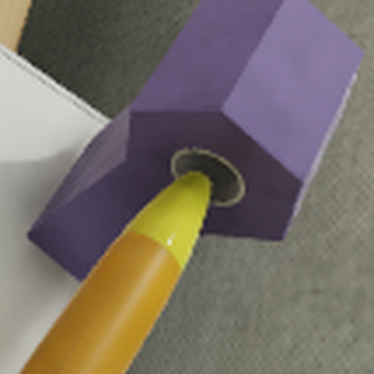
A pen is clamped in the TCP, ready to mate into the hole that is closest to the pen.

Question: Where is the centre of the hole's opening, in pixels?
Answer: [207, 177]
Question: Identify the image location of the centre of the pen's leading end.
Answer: [199, 179]
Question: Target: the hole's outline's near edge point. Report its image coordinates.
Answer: [217, 158]
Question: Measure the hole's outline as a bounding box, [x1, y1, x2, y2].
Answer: [174, 151, 240, 202]
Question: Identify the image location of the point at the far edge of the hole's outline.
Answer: [196, 195]
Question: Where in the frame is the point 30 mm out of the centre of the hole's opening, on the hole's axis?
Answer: [122, 329]
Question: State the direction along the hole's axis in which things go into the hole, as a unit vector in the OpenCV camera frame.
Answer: [0.47, -0.67, 0.58]
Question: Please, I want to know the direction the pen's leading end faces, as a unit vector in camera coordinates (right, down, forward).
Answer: [0.53, -0.68, 0.51]
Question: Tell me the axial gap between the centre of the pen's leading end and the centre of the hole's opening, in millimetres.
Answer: 1
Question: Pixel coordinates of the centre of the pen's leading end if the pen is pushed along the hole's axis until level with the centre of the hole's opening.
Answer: [202, 175]
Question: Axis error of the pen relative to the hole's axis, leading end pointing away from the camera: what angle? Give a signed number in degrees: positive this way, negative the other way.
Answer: -4
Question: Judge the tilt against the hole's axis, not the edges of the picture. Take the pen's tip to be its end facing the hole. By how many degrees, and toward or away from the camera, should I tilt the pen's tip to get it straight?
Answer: 4 degrees, away from the camera.
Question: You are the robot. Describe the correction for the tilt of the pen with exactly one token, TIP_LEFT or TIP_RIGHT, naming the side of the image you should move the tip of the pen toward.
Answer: TIP_LEFT
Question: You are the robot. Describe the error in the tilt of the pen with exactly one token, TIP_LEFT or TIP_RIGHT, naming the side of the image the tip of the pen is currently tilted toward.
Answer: TIP_RIGHT
